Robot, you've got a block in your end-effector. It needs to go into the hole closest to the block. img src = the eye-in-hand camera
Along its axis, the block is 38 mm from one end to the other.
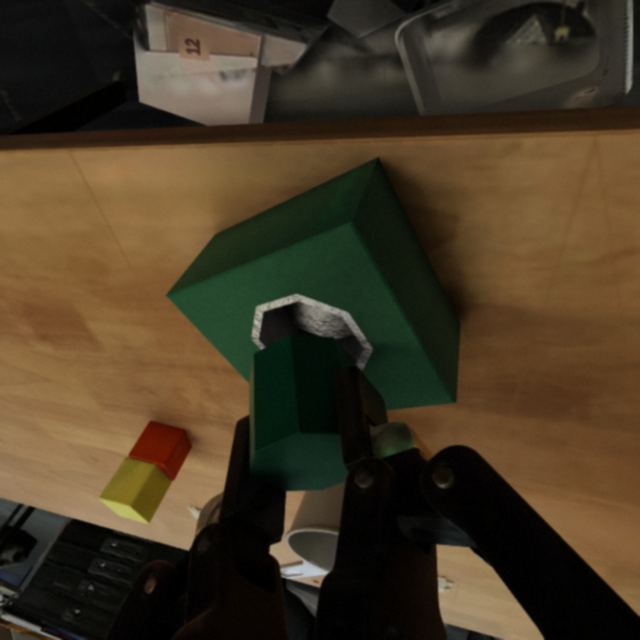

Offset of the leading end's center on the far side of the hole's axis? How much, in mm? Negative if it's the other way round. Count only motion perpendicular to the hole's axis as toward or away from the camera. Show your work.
Leading end at [301, 369], hole at [309, 343]
Gap along the axis ≈ 9.0 mm
Pushed straight in, it lands at [308, 351]
Its miss has a component of 7.8 px to the far side
Scale that way ≈ 1.66 px/mm
Offset = 7.8 / 1.66 = 4.7 mm
Final answer: 4.7
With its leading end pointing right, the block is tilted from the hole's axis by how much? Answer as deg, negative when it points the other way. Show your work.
Leading end at [301, 369]
30 mm back along its center line: [309, 442]
If it were straight, that would be at [274, 439]
The difference has a component of 34.0 px right
At about 3.1 px/mm, that's 34.0 / 3.1 = 11.0 mm
Its rear end leans asin(11.0 / 30) = 22° that way, so its leading end points left
Final answer: -22
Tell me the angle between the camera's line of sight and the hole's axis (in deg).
50°
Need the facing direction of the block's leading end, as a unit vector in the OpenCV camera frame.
[-0.12, -0.70, 0.70]
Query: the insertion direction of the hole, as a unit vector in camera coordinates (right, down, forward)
[0.27, -0.68, 0.69]
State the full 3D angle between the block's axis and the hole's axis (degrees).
22°
